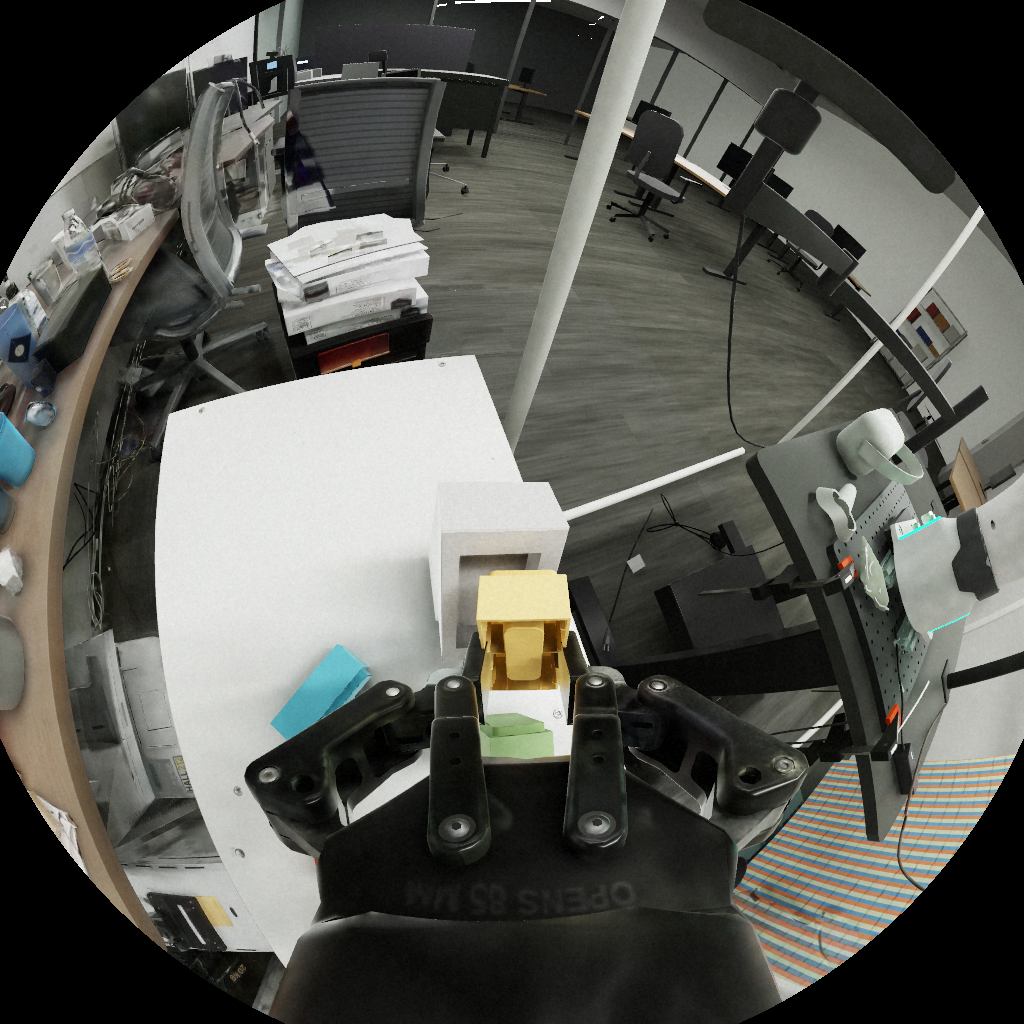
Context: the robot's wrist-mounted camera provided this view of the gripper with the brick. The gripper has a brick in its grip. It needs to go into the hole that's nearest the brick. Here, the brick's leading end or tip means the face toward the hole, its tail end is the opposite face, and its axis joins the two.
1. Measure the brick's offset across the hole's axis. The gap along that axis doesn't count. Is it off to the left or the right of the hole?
right
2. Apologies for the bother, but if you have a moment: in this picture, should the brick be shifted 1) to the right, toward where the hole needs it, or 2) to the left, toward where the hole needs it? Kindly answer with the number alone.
2
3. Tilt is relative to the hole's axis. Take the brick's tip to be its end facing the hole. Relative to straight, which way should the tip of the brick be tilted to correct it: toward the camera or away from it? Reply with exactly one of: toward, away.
away
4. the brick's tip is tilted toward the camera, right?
yes
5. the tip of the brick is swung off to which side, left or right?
right
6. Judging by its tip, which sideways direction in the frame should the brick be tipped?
Left
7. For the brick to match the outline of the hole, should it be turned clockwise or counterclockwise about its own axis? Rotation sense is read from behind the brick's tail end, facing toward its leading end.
Clockwise
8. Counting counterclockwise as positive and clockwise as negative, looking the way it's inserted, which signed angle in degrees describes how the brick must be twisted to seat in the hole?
-9°
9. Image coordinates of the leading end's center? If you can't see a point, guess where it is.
(522, 612)
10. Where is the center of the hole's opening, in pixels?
(493, 607)
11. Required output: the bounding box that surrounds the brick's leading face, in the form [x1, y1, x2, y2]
[487, 568, 557, 644]
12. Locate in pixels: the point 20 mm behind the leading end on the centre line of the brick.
(523, 653)
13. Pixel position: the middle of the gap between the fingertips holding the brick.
(523, 650)
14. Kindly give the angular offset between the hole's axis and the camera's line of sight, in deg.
52°
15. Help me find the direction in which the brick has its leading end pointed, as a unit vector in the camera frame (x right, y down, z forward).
[0.00, -0.66, 0.75]
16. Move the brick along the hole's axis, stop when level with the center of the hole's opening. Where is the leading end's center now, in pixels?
(520, 601)
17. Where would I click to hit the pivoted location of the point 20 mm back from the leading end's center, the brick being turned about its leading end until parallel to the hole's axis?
(533, 650)
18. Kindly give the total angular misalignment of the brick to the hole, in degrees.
11°
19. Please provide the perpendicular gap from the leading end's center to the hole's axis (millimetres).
11.9 mm
